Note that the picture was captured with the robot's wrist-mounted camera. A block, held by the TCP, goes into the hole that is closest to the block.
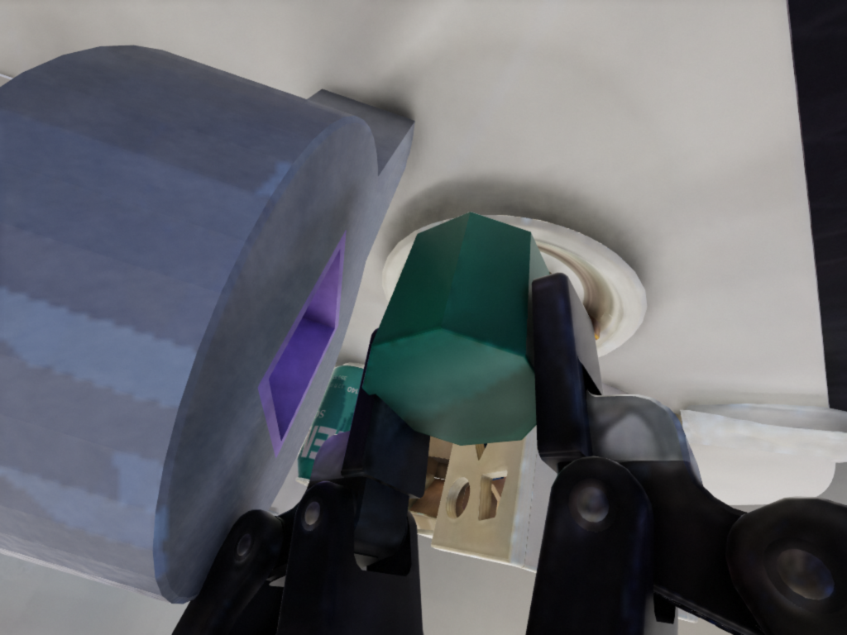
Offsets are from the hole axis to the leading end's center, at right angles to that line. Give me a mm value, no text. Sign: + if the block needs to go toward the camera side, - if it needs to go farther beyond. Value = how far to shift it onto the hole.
-13.7
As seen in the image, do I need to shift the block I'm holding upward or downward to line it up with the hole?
downward
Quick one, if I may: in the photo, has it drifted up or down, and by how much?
Up, 16.8 mm
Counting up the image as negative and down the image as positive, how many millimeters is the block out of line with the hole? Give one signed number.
-16.8 mm
